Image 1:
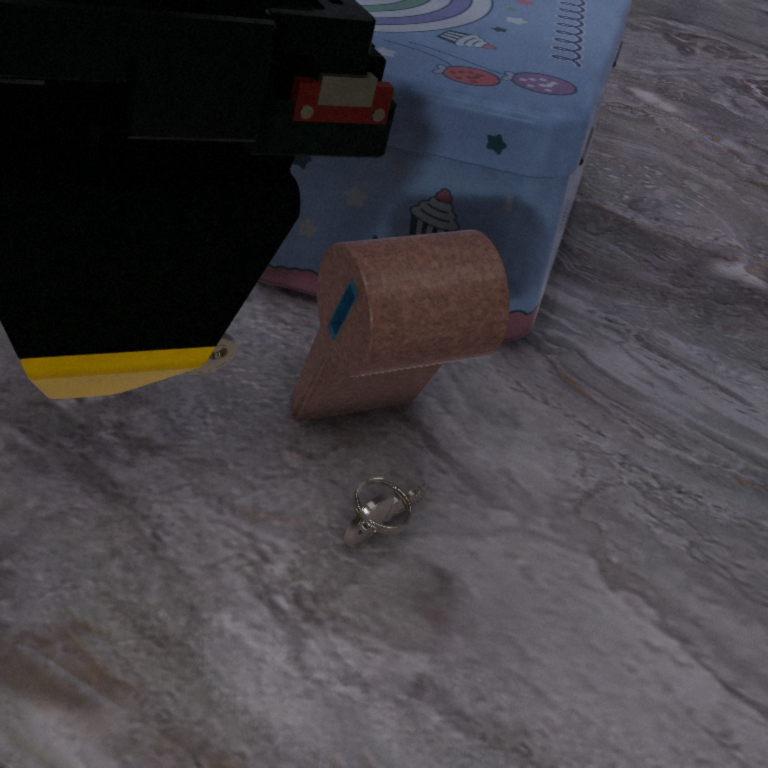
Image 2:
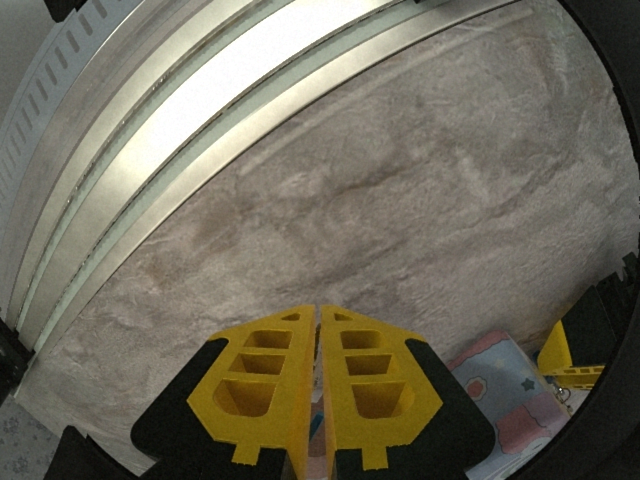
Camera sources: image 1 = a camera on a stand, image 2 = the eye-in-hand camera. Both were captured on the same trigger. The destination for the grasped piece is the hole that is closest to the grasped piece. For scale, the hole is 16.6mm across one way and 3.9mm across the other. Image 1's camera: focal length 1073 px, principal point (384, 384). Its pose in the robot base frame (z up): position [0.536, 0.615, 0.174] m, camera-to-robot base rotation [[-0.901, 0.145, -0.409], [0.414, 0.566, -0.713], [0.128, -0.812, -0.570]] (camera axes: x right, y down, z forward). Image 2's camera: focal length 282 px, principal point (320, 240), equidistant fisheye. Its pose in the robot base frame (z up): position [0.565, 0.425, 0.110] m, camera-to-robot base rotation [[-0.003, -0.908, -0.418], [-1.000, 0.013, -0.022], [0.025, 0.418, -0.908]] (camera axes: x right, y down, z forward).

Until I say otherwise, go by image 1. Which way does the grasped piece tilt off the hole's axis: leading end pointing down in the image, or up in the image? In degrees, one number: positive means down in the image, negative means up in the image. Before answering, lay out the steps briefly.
Leading end at (235, 344)
10 mm back along its center line: (191, 356)
If it were straight, that would be at (191, 350)
The difference has a component of 6.2 px down in the image
At about 4.56 px/mm, that's 6.2 / 4.56 = 1.4 mm
Its back end leans asin(1.4 / 10) = 8° that way, so its leading end points up in the image
So: -8
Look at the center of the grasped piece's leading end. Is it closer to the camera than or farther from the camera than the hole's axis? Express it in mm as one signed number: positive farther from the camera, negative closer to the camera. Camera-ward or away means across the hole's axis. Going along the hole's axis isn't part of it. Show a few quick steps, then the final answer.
Image 1: leading end at (235, 344), hole at (342, 310)
Image 2: leading end at (312, 389), hole at (312, 428)
Let g be the gap along the axis, d the offset away from image 1's camera, and s the offset downward in image 1
s ≈ 4.4 mm
In image 1 it looks 24.5 mm out along the axis: 0.92 g + 0.38 d = 24.5
In image 2 it looks 0.8 mm across the axis (right is positive): 0.84 d - 0.54 s = 0.8
Solving: g = 25.1 mm, d = 3.8 mm
So: +3.8
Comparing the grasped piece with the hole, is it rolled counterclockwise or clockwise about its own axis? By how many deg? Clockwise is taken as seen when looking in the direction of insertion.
4° counterclockwise
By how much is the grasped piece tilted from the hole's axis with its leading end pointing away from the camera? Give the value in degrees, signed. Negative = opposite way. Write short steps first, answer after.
If it were straight, the grasped piece would be seen about 73° from end-on
It's seen about 87° from end-on
Its back end leans 87 - 73 = 14° farther from the camera, so its leading end points closer to the camera
So: -14
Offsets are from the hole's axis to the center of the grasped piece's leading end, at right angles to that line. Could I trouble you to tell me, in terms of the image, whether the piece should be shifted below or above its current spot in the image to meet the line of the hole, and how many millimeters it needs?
Above, 4.4 mm
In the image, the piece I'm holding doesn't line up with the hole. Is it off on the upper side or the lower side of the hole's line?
lower
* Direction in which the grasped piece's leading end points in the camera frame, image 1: [0.94, -0.27, 0.18]
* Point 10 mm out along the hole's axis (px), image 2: (312, 418)
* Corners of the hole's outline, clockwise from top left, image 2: (316, 413), (324, 416), (308, 444), (300, 440)
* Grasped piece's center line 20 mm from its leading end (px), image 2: (317, 350)
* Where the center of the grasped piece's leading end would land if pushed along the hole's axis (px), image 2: (313, 418)
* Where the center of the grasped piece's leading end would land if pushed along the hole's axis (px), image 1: (338, 330)
